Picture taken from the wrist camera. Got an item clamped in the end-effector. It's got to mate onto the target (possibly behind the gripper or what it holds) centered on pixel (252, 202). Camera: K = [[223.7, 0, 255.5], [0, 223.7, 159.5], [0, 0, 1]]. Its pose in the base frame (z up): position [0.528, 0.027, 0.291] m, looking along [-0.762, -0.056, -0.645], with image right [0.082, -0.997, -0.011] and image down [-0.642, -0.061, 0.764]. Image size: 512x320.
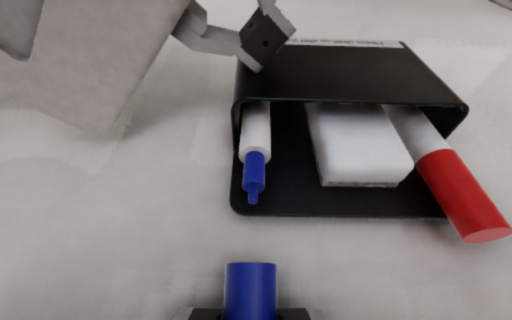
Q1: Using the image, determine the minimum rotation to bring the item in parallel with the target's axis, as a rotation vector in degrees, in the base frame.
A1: [-1, 10, 0]
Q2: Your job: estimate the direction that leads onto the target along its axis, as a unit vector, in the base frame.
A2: [0.00, 0.00, -1.00]
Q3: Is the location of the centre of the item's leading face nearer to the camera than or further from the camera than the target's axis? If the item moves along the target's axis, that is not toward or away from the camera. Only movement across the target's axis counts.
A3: nearer
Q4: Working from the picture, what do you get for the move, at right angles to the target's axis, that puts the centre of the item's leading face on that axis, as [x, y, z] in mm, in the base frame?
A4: [-2.0, -0.3, 0.0]
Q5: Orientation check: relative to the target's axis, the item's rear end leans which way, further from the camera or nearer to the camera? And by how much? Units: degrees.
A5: further, 10 degrees
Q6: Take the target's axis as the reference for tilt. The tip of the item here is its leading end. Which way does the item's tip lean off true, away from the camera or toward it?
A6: Toward
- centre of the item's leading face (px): [251, 264]
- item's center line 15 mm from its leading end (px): [250, 313]
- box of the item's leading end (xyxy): [225, 262, 276, 267]
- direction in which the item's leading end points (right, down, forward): [0.01, -0.86, 0.50]
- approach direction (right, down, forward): [0.01, -0.76, 0.65]
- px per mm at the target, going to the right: 2.2
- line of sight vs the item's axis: 85 degrees
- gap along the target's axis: 27 mm
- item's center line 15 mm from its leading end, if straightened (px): [250, 313]
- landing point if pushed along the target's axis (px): [252, 200]
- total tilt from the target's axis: 10 degrees
